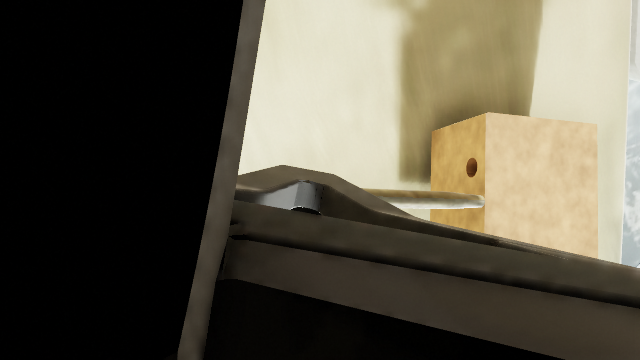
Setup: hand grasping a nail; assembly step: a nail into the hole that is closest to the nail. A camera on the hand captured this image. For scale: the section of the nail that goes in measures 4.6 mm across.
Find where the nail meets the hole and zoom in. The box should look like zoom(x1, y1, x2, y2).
zoom(370, 110, 550, 290)
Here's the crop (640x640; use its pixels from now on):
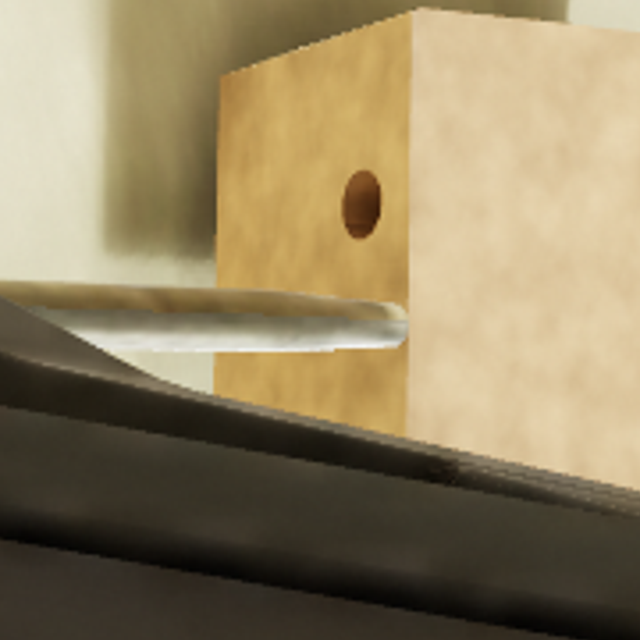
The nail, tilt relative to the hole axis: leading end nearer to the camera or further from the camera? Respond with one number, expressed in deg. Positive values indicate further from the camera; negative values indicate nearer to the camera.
+10
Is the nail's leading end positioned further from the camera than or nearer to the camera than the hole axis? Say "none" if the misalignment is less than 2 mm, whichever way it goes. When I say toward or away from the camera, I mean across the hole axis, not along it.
nearer
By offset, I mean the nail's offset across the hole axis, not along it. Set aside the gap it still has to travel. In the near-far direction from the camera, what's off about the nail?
It's too near the camera.
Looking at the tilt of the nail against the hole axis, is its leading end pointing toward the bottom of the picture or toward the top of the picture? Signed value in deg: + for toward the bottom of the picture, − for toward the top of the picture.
-1
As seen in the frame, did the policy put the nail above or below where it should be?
Below
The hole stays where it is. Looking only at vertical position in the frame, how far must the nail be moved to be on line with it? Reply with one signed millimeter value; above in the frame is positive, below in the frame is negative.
+9.3 mm
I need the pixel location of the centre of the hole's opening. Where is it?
(361, 204)
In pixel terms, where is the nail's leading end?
(394, 324)
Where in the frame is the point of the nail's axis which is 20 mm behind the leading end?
(181, 318)
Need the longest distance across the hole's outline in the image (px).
72
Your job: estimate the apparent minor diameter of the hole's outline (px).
40
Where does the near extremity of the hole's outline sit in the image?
(381, 204)
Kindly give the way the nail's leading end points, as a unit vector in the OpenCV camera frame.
[0.90, 0.04, 0.42]
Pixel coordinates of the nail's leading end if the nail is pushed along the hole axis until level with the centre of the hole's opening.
(402, 325)
